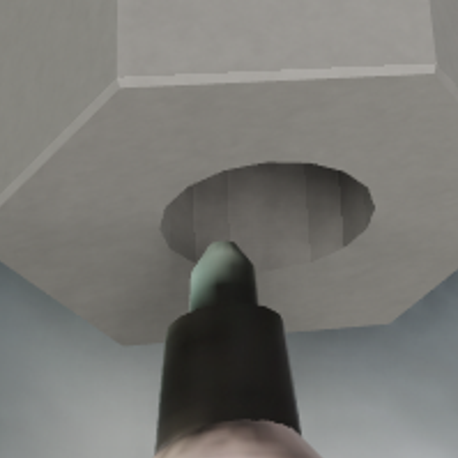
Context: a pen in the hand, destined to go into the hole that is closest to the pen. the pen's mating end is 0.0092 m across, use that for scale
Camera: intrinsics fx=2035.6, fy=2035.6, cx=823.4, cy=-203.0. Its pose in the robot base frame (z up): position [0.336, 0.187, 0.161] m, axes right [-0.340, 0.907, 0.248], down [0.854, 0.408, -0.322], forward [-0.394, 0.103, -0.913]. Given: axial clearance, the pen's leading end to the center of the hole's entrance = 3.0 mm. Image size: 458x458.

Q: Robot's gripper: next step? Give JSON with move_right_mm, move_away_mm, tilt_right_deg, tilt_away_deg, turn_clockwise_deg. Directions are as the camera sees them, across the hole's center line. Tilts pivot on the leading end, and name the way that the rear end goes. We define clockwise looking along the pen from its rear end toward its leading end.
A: {"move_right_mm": 3.3, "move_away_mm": 1.6, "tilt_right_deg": 0, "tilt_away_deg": -1, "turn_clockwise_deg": 0}

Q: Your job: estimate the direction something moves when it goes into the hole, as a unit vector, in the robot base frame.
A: [-0.81, -0.44, -0.39]

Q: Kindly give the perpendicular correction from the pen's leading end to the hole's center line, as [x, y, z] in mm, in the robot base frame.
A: [-1.0, 3.2, -1.5]

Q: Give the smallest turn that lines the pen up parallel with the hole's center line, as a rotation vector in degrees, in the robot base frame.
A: [0, -1, 0]

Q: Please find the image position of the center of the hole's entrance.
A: [268, 218]

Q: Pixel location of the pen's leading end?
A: [222, 247]

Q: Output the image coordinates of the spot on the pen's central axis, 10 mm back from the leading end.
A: [226, 377]

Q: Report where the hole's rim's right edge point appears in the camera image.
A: [375, 208]

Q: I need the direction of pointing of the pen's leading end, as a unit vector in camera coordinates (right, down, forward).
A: [-0.21, -0.75, 0.63]

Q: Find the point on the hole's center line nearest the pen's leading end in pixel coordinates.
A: [270, 254]

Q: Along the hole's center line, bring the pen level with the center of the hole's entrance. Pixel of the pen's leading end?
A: [221, 211]
